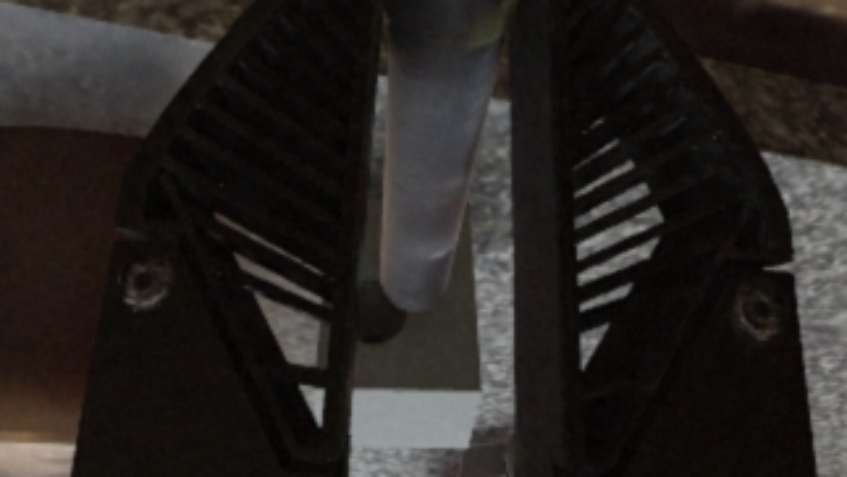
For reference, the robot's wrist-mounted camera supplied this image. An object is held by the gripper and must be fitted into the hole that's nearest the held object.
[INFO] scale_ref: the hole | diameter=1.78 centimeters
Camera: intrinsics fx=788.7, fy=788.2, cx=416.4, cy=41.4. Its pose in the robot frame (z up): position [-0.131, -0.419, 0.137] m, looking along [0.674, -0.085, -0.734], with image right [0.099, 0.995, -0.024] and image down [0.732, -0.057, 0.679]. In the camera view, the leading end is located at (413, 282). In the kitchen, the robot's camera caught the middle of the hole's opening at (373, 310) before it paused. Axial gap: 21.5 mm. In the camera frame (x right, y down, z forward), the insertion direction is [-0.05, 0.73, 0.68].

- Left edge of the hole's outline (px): (338, 308)
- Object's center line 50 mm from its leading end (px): (427, 177)
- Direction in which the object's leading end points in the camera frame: [-0.06, 0.63, 0.77]
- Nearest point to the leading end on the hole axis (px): (375, 265)
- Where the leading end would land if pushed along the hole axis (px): (408, 326)
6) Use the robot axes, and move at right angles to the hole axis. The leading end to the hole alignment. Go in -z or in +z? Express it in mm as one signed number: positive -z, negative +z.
3.9
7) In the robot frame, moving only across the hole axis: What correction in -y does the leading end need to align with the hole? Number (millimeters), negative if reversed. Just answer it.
9.2
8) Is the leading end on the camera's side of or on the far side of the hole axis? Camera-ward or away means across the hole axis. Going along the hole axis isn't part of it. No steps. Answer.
Camera's side
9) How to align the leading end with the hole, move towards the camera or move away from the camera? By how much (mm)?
Away, 3.8 mm
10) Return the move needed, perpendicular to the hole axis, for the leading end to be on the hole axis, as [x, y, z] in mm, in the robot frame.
[-1.4, -9.2, -3.9]
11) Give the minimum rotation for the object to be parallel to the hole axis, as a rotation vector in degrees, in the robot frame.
[-1, -8, 0]
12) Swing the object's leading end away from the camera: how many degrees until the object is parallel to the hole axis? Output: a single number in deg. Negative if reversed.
-7.9
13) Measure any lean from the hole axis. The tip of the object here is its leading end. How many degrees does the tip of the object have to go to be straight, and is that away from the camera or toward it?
7.9°, toward the camera
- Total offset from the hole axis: 10.1 mm
